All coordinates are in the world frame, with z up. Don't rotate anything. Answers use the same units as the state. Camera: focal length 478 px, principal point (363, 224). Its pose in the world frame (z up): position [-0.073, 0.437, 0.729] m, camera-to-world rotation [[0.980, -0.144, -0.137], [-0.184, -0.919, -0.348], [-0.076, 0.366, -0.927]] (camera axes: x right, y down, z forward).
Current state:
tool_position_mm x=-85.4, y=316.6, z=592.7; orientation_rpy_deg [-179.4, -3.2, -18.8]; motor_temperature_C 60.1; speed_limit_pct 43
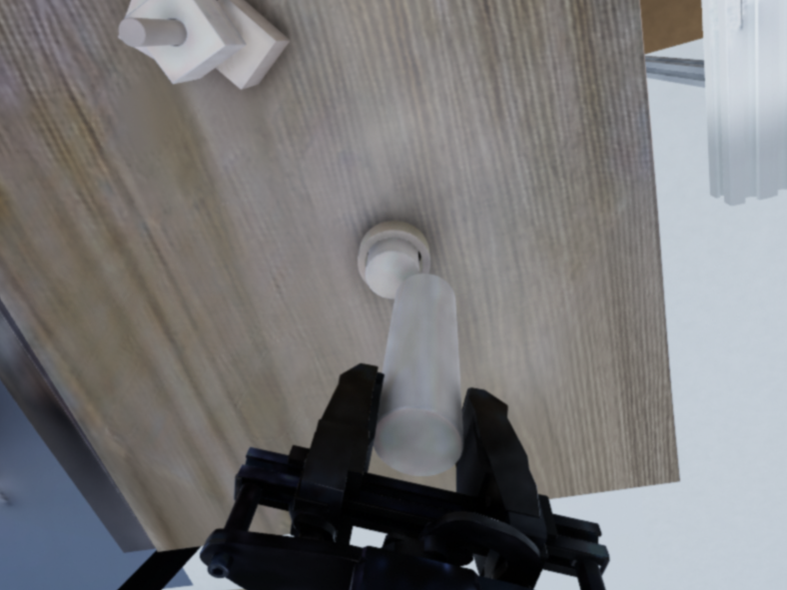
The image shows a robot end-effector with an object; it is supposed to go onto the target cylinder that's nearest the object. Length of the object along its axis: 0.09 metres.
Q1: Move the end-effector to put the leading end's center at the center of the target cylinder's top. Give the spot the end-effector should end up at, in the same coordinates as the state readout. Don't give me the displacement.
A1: x=-101.1, y=322.8, z=574.2
